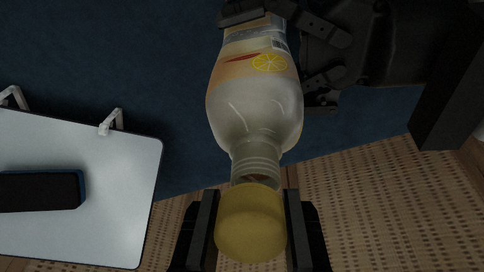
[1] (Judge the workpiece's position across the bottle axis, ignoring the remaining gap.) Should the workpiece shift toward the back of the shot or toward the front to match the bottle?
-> Toward the back

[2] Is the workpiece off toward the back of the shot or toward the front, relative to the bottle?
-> Toward the front

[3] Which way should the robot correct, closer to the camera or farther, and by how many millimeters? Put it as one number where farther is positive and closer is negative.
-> +1.8 mm

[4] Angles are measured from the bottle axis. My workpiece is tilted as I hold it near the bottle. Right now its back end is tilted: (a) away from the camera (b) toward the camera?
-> b

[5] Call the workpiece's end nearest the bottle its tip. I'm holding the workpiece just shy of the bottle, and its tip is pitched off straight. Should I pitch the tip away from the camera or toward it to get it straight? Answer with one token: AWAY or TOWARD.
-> TOWARD

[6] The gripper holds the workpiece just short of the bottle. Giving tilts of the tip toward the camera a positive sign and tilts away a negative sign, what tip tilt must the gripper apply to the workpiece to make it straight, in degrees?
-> +19°

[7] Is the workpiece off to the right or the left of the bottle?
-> It's off to the left.

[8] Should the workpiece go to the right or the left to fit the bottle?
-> It should go to the right.
